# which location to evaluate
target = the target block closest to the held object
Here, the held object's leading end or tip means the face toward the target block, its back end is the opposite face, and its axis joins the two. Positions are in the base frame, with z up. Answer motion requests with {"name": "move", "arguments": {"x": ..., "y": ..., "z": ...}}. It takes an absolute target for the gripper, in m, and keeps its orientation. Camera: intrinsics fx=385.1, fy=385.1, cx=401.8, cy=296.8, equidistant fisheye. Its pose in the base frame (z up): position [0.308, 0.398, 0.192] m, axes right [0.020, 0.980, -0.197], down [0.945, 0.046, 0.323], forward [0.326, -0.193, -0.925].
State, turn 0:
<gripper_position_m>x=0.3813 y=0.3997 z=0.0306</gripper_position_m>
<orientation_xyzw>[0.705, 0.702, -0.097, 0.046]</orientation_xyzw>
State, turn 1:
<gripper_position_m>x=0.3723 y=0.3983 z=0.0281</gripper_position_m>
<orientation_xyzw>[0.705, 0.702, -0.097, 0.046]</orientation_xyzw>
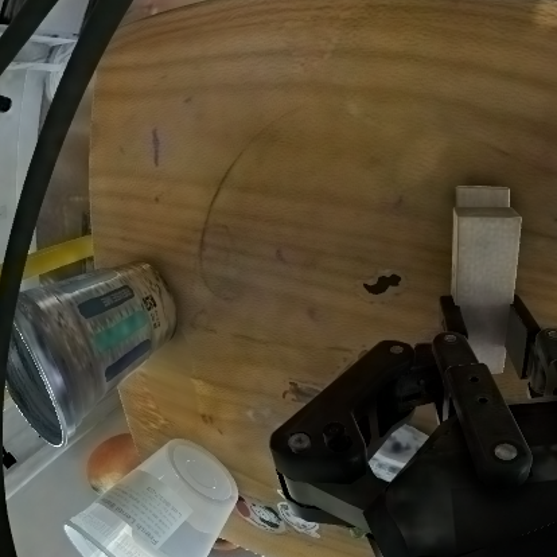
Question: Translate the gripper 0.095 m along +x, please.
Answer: {"name": "move", "arguments": {"x": 0.4673, "y": 0.3983, "z": 0.0281}}
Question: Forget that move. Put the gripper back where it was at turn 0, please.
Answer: {"name": "move", "arguments": {"x": 0.3813, "y": 0.3997, "z": 0.0306}}
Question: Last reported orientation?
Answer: [0.705, 0.702, -0.097, 0.046]
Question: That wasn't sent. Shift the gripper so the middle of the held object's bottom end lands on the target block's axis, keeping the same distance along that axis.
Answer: {"name": "move", "arguments": {"x": 0.3660, "y": 0.3991, "z": 0.0281}}
